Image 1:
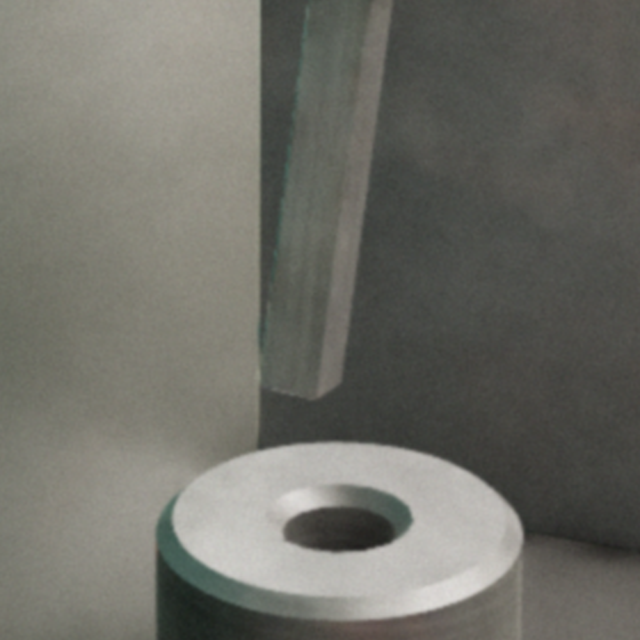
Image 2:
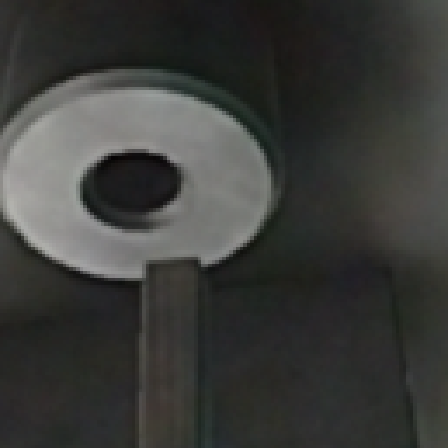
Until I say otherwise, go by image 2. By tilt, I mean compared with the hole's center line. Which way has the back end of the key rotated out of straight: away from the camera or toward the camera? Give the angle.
Away from the camera, 11°
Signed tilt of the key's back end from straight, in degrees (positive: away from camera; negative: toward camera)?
+11°
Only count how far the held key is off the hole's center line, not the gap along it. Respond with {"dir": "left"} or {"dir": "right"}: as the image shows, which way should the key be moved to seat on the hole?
{"dir": "left"}
